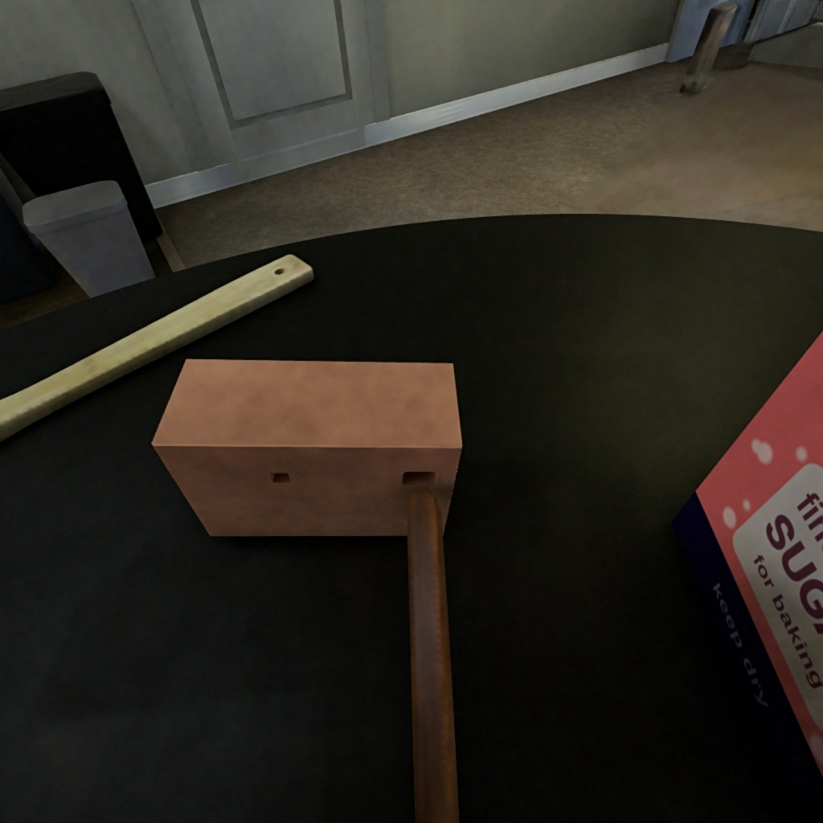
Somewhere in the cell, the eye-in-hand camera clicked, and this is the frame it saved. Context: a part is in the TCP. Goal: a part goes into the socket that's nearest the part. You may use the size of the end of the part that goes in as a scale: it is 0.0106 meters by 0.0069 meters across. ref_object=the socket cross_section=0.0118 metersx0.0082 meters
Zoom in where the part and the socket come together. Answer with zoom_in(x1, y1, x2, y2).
zoom_in(330, 450, 480, 600)
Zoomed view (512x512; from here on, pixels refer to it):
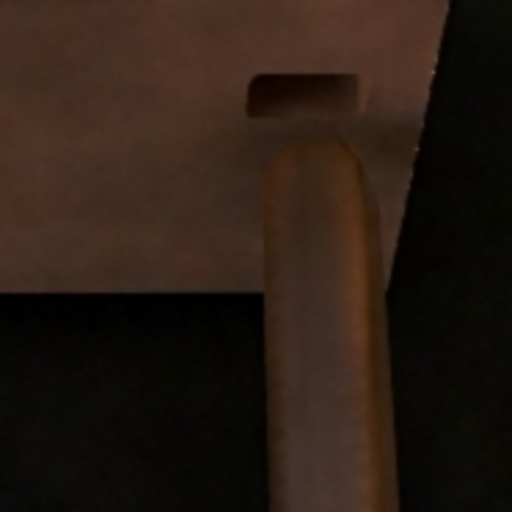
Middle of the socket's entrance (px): (307,96)
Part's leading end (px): (318,149)
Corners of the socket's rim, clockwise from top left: (247,73), (372,73), (365,119), (245,118)
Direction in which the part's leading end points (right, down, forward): [-0.03, -0.82, 0.57]
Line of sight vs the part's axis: 65°
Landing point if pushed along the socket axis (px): (316,116)
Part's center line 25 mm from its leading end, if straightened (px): (329,402)
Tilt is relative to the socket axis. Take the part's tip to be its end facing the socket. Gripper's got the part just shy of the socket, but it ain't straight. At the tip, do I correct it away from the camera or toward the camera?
Away
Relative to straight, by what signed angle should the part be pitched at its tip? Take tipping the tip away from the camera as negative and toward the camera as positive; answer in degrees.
-5°
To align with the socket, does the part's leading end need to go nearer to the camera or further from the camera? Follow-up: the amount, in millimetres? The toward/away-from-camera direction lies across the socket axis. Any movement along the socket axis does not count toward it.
Nearer, 3.7 mm
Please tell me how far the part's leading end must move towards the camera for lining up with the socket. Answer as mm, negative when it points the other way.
3.7
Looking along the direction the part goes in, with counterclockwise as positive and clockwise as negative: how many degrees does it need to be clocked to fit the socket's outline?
-23°
